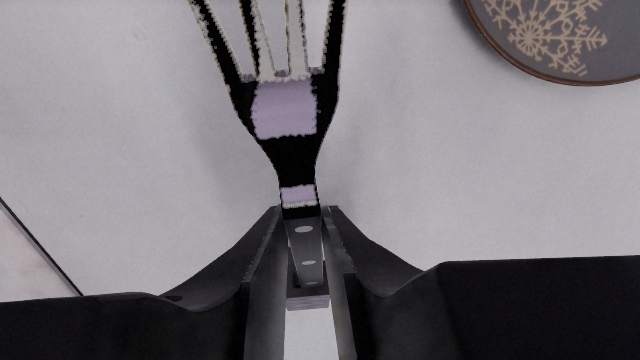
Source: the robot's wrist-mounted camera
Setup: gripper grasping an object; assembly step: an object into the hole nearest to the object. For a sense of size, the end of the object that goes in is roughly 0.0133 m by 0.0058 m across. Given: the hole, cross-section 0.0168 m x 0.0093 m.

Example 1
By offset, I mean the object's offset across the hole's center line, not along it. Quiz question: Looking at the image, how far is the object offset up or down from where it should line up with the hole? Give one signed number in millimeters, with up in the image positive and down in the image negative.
-2 mm
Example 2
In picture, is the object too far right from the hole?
Yes
